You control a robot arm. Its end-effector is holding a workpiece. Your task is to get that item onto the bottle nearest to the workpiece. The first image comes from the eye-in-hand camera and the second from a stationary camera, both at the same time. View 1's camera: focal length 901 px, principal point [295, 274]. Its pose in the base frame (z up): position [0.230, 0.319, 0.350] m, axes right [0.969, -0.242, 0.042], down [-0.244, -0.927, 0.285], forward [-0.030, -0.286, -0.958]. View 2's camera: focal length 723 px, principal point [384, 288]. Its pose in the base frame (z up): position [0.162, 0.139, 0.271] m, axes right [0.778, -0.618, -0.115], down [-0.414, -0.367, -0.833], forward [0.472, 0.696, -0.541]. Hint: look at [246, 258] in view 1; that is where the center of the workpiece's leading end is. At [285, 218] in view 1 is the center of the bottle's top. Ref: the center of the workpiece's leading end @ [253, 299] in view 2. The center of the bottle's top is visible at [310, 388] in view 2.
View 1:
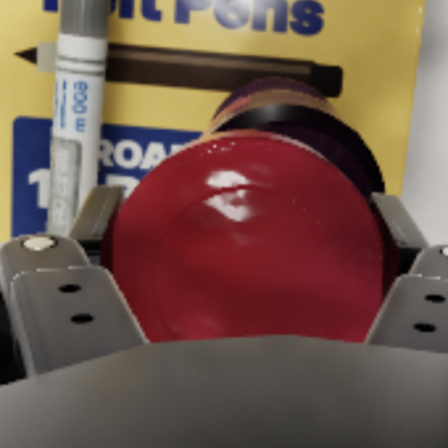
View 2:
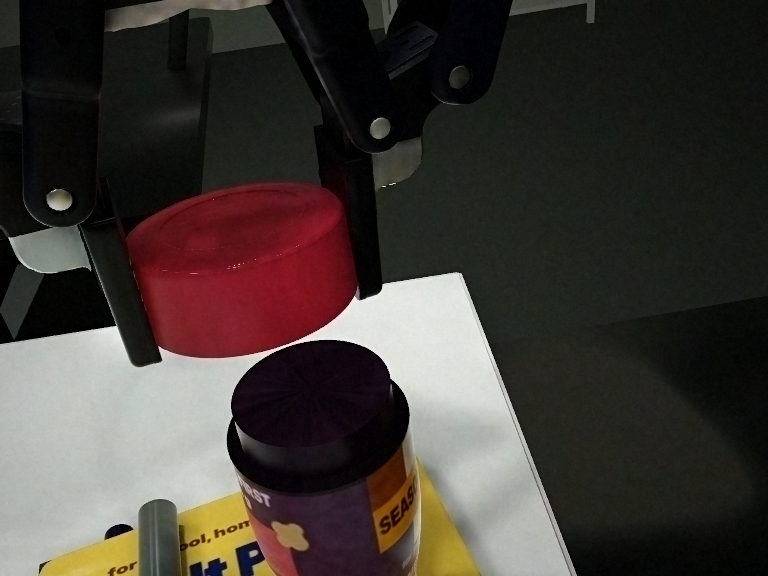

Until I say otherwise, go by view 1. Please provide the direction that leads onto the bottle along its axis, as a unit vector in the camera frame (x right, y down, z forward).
[-0.04, -0.28, 0.96]
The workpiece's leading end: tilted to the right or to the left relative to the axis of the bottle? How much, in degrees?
1° left
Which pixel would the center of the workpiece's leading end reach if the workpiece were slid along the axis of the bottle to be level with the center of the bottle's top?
[247, 221]
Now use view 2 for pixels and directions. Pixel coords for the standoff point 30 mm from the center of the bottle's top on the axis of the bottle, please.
[289, 293]
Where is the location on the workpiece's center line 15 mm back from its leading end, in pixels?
[238, 241]
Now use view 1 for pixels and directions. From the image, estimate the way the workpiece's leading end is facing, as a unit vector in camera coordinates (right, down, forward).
[-0.06, -0.20, 0.98]
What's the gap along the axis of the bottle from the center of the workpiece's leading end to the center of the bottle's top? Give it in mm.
32.1 mm
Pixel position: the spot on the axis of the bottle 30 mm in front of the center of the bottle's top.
[290, 253]
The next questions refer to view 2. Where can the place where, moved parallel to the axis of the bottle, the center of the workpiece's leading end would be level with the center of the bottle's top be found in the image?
[279, 402]
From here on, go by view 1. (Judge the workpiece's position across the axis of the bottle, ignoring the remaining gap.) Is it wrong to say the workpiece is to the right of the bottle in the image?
Yes
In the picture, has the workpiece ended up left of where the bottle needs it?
Yes
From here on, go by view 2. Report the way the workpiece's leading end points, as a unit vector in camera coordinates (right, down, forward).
[0.14, 0.88, 0.46]
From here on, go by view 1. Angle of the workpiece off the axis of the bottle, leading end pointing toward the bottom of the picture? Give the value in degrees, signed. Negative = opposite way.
5
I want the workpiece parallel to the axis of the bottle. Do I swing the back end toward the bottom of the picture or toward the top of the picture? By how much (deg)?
5° down
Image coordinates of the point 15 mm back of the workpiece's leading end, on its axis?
[246, 274]
